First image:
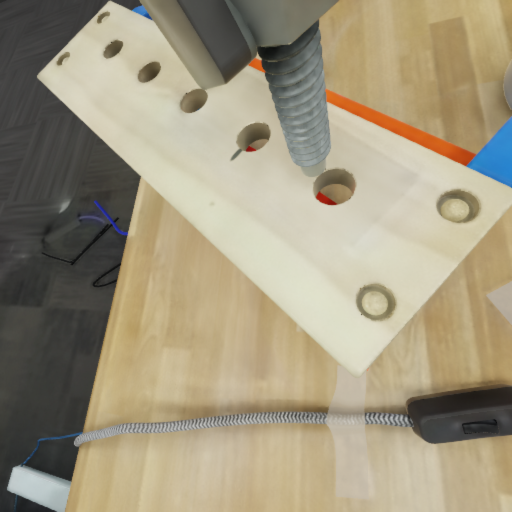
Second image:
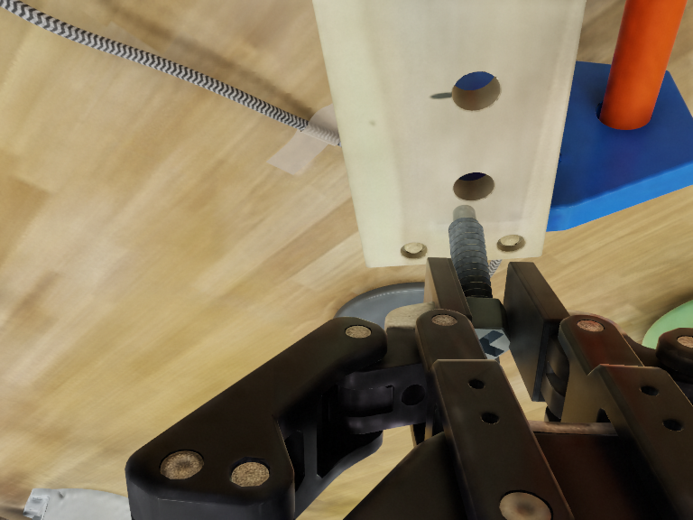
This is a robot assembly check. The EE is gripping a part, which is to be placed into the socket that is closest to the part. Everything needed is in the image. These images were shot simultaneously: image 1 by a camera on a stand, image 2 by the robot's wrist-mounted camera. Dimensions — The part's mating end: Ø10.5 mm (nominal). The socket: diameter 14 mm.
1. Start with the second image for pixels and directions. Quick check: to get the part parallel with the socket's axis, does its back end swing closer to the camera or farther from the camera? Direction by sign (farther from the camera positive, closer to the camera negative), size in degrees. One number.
3.0

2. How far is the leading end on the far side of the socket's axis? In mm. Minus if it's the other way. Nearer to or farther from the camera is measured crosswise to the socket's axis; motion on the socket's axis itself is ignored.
-3.9

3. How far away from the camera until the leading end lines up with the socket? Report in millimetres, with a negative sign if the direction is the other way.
3.9

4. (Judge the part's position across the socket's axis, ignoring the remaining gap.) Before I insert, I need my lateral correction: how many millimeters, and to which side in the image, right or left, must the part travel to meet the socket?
4.3 mm, right

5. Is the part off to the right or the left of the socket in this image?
The left

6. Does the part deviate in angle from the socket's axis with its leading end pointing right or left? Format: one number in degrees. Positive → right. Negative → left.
0.1
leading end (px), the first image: (313, 167)
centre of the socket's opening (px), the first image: (333, 186)
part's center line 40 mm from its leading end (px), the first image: (282, 15)
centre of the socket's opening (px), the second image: (473, 187)
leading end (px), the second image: (463, 211)
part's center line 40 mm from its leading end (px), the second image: (474, 311)
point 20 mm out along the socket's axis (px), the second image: (479, 231)
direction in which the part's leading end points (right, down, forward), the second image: [0.04, -0.76, 0.64]
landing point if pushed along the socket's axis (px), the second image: (460, 181)
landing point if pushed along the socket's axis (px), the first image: (316, 191)
